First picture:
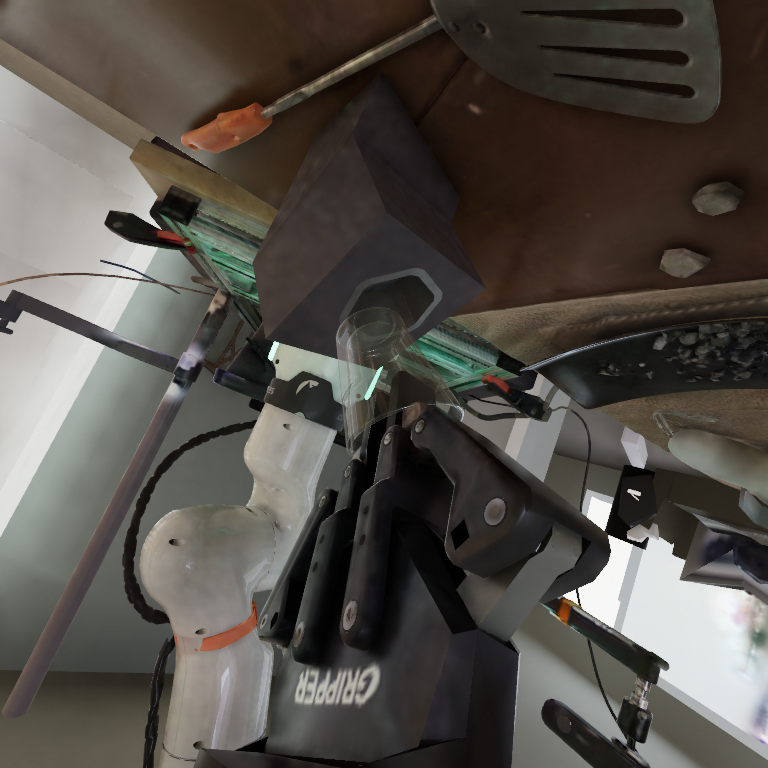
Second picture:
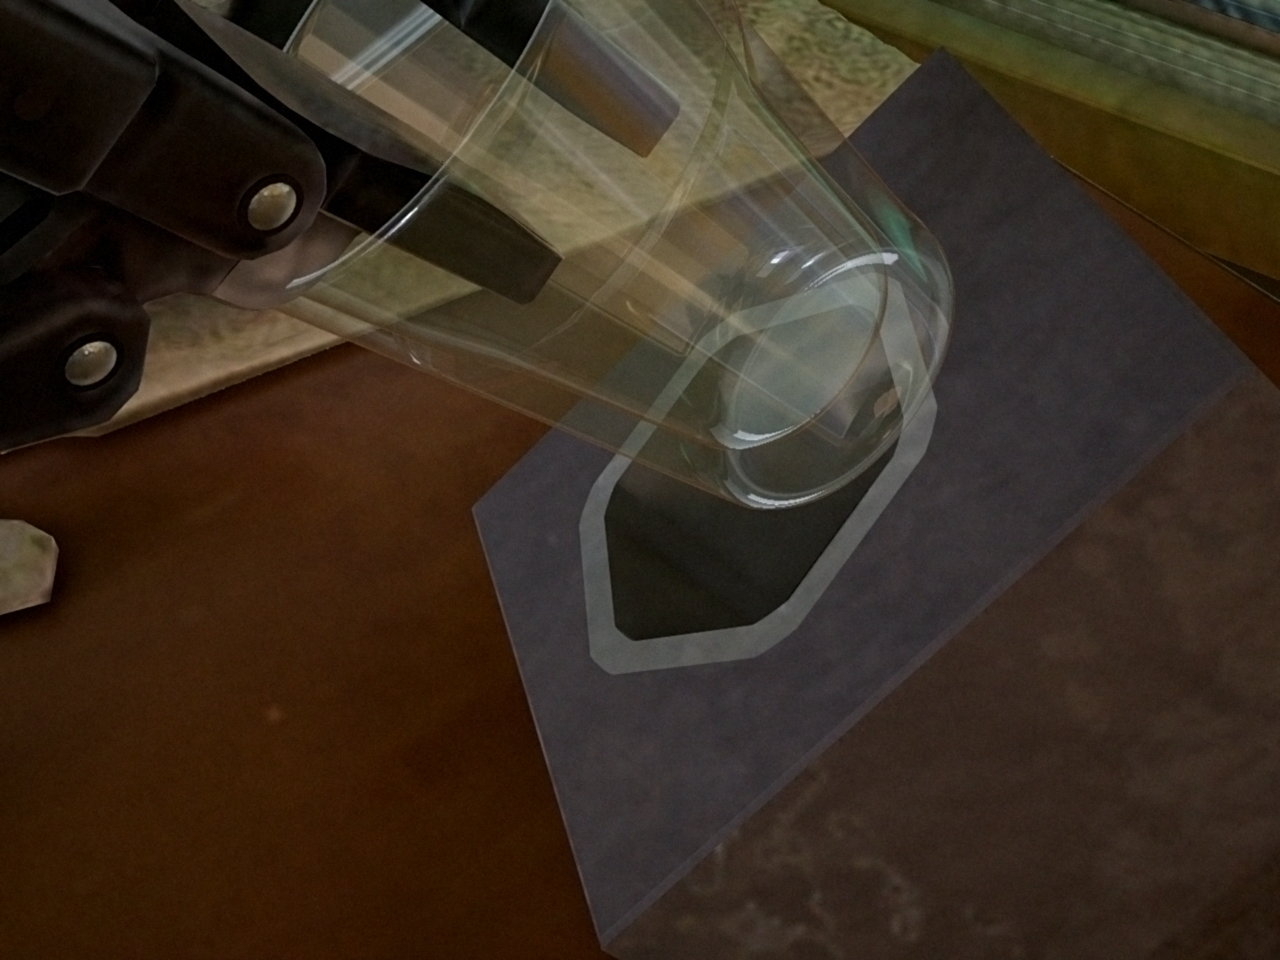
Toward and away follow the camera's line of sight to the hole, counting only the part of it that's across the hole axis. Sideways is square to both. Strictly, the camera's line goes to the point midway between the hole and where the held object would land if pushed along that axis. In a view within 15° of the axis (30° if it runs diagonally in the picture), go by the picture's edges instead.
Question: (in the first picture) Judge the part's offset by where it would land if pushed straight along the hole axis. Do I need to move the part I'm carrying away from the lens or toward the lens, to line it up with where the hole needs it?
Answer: I need to move it toward the lens.

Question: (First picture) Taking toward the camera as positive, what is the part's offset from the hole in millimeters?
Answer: -6.1 mm

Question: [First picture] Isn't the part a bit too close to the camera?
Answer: No

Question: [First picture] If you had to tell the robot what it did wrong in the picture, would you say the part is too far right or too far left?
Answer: I'd say it's too far left.

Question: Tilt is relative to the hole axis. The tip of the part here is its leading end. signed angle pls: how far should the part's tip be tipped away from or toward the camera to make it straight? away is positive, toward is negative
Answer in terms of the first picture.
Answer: -4°
